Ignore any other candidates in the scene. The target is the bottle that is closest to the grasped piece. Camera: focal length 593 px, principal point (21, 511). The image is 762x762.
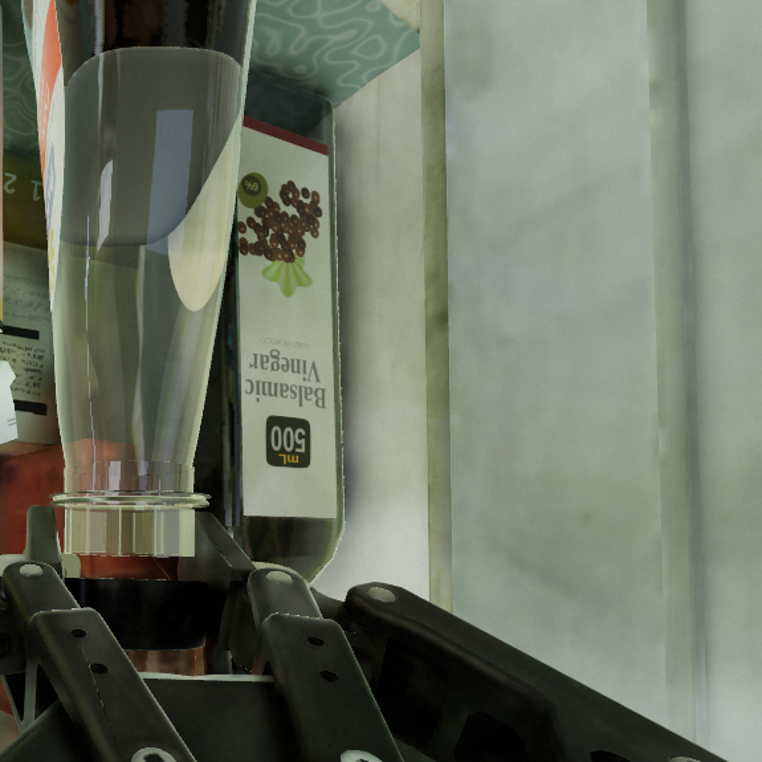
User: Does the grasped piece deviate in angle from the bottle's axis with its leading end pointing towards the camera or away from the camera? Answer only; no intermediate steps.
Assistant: away
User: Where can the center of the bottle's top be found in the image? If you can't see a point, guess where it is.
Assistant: (127, 554)
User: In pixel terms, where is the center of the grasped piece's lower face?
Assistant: (125, 579)
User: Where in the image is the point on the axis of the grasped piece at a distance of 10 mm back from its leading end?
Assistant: (125, 618)
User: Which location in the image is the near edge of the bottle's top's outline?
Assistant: (127, 556)
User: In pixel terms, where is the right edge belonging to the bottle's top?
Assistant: (193, 555)
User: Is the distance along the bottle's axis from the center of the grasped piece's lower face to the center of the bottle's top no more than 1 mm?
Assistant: no
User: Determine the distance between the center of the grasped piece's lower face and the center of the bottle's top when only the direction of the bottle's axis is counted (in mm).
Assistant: 6.3
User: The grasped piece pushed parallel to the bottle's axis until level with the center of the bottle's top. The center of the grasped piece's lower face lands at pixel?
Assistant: (125, 555)
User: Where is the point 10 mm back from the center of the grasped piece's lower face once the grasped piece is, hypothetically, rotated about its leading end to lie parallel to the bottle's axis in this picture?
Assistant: (124, 618)
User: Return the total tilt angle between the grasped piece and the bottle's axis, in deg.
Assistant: 5
